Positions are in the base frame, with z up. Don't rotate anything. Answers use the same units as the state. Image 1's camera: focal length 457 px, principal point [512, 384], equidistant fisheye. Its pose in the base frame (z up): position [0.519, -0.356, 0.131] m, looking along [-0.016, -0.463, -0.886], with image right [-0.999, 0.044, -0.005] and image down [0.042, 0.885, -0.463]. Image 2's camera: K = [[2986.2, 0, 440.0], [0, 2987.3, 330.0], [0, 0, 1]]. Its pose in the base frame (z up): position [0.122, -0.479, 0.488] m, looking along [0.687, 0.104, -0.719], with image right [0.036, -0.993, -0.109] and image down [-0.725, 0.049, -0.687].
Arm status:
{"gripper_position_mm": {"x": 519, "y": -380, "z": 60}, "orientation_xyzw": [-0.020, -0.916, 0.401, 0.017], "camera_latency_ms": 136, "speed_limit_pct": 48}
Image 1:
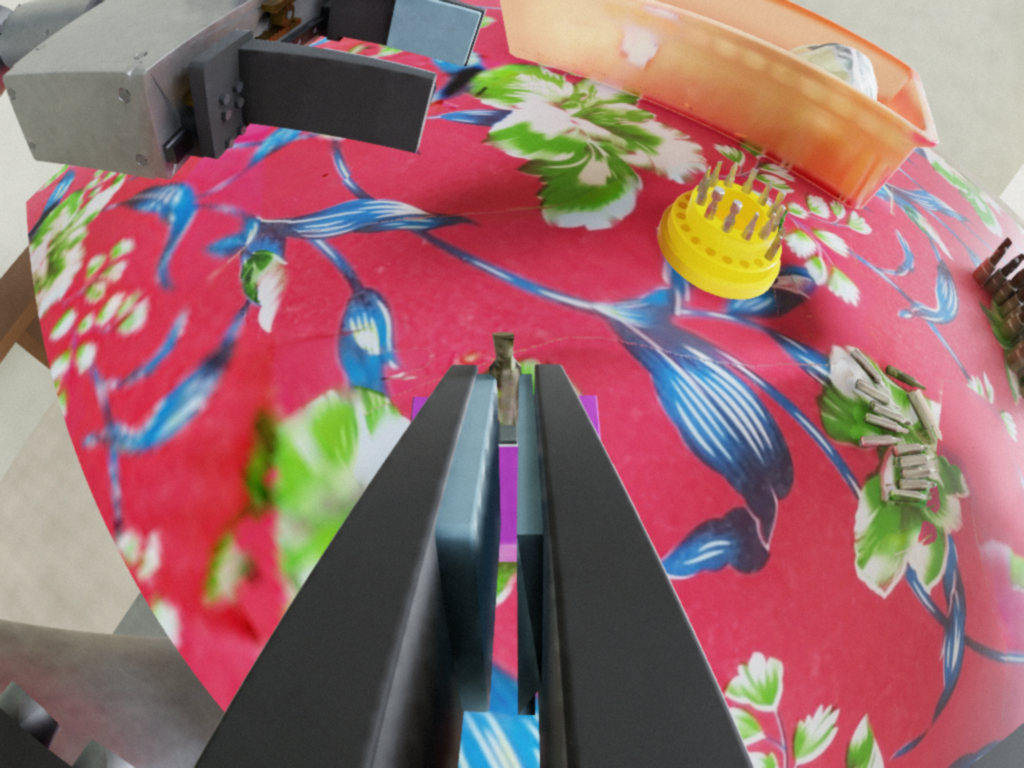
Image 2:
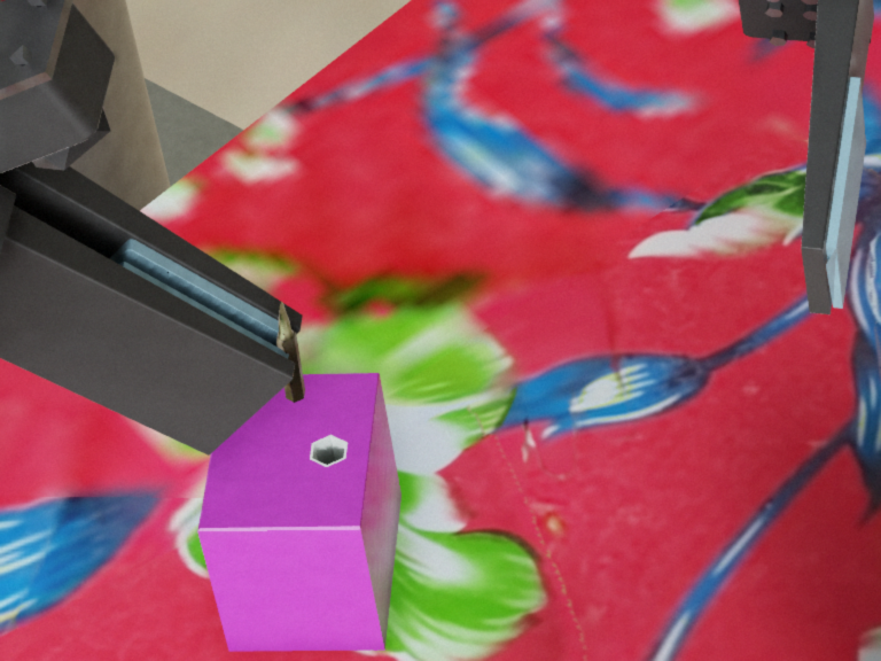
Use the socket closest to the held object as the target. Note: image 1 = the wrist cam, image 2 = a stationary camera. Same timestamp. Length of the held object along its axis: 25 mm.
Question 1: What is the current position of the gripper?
{"x": 519, "y": -380, "z": 60}
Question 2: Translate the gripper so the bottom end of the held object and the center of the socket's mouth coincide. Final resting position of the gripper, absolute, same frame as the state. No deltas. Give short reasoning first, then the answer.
Now at {"x": 519, "y": -380, "z": 60}
Move by {"x": 0, "y": -4, "z": -17}
x: 519 + 0 = 519
y: -380 - 4 = -384
z: 60 - 17 = 43
Final answer: {"x": 519, "y": -384, "z": 43}
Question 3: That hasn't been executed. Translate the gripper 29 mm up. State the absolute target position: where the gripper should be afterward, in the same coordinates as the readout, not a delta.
{"x": 519, "y": -380, "z": 89}
